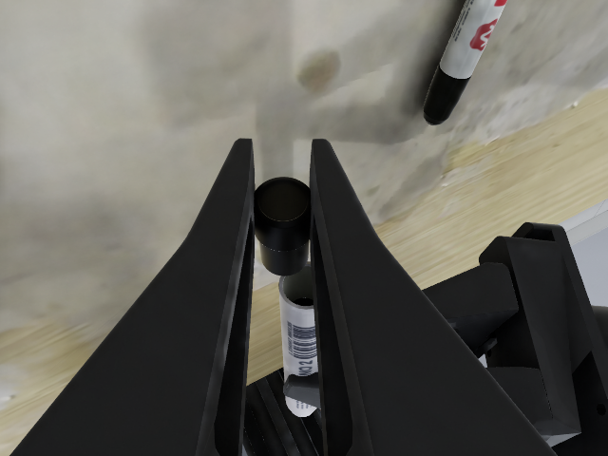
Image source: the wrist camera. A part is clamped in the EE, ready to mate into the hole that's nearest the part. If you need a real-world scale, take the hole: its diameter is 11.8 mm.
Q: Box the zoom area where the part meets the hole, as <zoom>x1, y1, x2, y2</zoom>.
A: <zoom>190, 190, 350, 350</zoom>
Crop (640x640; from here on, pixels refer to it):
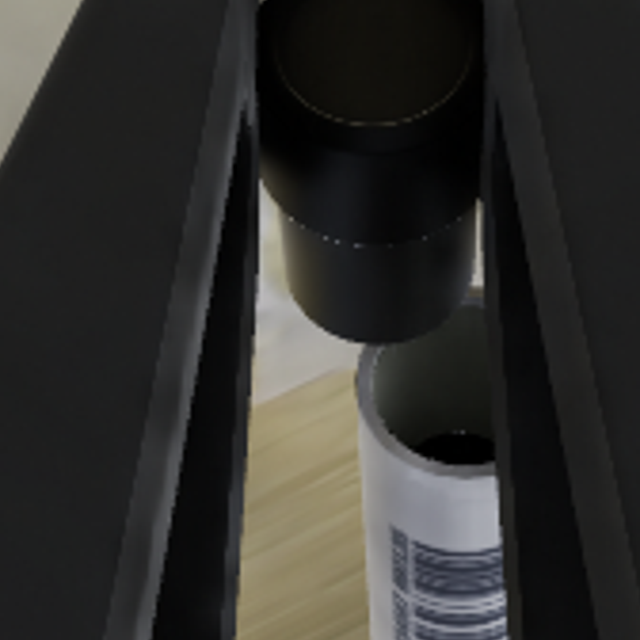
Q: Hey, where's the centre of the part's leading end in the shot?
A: [379, 265]
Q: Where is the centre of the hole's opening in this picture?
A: [465, 379]
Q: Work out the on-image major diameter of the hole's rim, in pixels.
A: 188 px
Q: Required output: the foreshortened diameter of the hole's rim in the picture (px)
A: 165 px
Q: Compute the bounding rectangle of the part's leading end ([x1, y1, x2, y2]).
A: [284, 183, 475, 350]
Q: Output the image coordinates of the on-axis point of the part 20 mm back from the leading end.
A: [374, 83]
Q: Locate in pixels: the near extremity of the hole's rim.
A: [466, 465]
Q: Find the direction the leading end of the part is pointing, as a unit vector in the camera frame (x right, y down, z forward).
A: [-0.02, 0.53, 0.84]
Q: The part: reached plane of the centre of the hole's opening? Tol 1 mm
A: no
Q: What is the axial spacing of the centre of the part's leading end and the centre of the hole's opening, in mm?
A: 9 mm
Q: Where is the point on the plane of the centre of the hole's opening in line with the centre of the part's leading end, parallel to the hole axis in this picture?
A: [382, 332]
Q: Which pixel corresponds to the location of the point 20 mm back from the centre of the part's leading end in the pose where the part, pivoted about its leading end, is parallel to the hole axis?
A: [372, 74]
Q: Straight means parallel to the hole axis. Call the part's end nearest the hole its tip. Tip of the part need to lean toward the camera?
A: Yes
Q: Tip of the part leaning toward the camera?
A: No
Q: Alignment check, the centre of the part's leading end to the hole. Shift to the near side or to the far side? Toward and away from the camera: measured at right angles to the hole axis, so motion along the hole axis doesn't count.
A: near side
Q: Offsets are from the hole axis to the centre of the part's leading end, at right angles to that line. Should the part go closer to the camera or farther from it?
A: Closer
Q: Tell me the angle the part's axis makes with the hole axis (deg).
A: 2°
